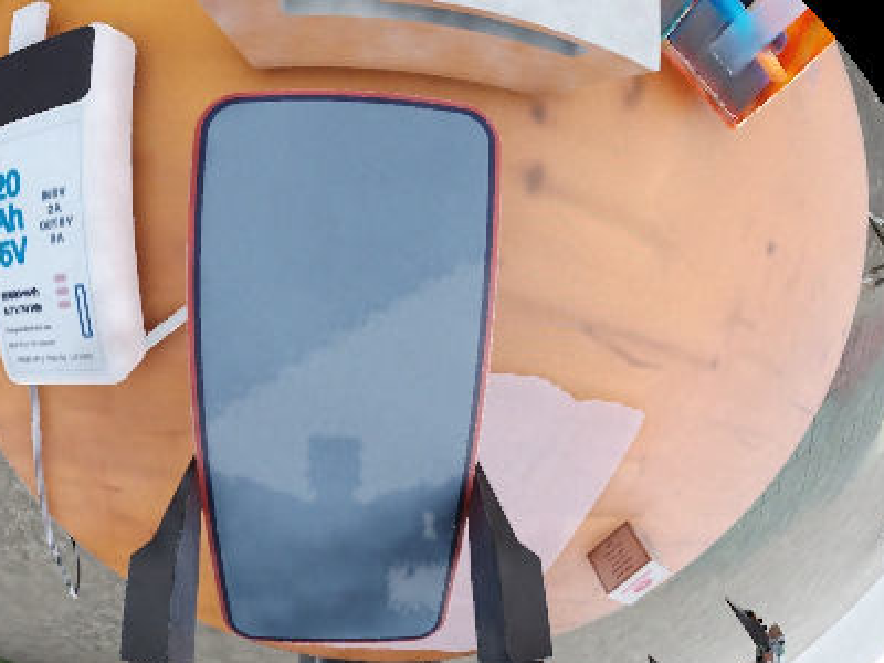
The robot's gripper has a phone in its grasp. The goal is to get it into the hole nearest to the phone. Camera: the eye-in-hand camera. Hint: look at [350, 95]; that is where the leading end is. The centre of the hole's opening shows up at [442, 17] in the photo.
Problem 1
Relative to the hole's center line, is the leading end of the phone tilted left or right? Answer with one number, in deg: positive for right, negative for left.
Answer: -1

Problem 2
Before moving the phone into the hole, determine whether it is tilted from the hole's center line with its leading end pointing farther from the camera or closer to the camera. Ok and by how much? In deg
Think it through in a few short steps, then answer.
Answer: If it were straight, the phone would be seen about 78° from end-on
It's seen about 64° from end-on
Its back end leans 78 - 64 = 14° closer to the camera, so its leading end points farther from the camera
=> farther, 14°

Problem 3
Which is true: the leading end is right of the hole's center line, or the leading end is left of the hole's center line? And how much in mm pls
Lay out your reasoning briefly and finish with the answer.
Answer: Leading end at [350, 95], hole at [442, 17]
Gap along the axis ≈ 23.8 mm
Pushed straight in, it lands at [355, 16]
Its miss has a component of 86.9 px left
Scale that way ≈ 4.03 px/mm
Offset = 86.9 / 4.03 = 21.6 mm
=> left, 21.6 mm

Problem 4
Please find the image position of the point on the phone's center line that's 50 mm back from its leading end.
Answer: [342, 279]

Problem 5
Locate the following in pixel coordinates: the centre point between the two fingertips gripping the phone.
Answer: [336, 440]

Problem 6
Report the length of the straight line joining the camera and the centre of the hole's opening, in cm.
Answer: 12.2 cm

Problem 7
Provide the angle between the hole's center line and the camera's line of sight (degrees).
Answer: 67°

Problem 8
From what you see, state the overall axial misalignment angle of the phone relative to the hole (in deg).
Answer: 14°
